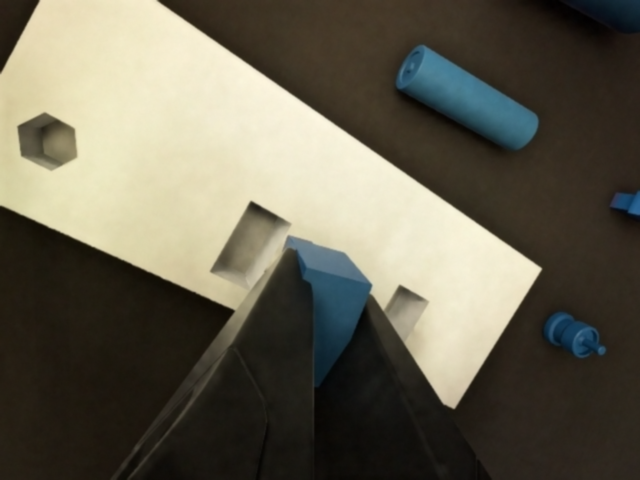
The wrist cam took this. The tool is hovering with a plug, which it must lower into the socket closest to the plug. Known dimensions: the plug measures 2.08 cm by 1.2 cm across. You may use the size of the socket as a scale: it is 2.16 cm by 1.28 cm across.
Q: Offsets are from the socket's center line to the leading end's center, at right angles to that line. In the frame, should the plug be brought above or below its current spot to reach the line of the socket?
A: Above
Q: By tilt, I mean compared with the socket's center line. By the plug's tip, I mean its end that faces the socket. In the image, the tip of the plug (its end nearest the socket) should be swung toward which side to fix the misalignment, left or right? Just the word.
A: left
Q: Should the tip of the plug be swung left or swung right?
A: It should be swung left.
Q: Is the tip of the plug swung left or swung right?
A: It's swung right.
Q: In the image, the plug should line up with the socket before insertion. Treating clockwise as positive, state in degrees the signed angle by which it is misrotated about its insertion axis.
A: -13°
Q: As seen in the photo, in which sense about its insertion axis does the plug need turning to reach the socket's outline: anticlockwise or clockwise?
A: clockwise
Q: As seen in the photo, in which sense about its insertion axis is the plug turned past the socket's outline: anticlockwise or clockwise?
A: anticlockwise
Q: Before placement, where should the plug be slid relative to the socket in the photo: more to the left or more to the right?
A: It should be slid more to the left.
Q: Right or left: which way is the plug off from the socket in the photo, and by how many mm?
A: Right, 6.5 mm
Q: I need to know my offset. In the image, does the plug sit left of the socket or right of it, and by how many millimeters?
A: Right of it, 6.5 mm
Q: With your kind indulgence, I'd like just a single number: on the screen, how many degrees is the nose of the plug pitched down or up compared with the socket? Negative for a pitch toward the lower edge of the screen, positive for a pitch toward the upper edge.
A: +4°
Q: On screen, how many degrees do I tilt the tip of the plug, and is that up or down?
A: 4°, down
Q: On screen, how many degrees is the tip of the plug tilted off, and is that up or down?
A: 4°, up
